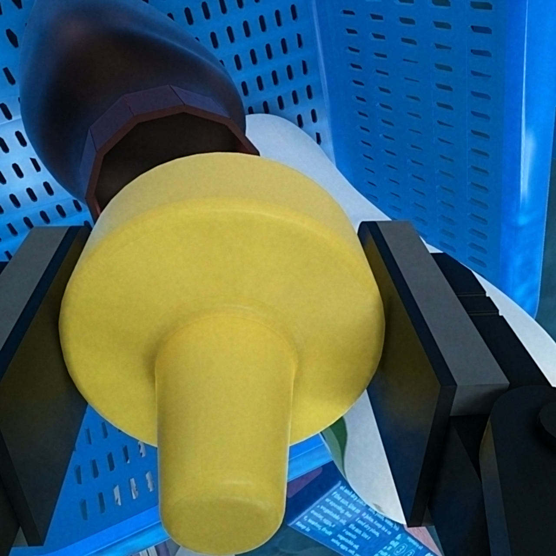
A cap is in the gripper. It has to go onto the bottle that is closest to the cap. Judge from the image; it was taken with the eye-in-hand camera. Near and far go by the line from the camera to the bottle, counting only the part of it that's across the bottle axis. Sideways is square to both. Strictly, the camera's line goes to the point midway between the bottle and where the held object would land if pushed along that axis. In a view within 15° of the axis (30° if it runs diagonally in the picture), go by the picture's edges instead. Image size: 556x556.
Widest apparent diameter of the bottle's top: 181 px
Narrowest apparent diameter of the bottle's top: 163 px

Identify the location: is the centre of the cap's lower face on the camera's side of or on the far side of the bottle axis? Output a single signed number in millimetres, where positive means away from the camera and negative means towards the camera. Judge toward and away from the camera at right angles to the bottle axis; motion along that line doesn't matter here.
0.0
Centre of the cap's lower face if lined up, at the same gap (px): [227, 283]
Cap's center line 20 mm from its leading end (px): [225, 374]

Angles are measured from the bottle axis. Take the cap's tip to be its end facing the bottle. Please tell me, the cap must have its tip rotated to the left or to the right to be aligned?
To the left.

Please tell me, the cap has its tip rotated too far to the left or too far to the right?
Too far to the right.
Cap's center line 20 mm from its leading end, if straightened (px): [273, 370]
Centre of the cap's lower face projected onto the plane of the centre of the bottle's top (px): [180, 195]
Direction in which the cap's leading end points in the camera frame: [-0.07, -0.54, 0.84]
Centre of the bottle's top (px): [180, 195]
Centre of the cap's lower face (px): [227, 283]

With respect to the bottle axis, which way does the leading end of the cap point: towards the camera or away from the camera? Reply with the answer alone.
Away

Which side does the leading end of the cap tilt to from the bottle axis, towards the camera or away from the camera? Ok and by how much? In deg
7° away
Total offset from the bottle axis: 0.1 mm
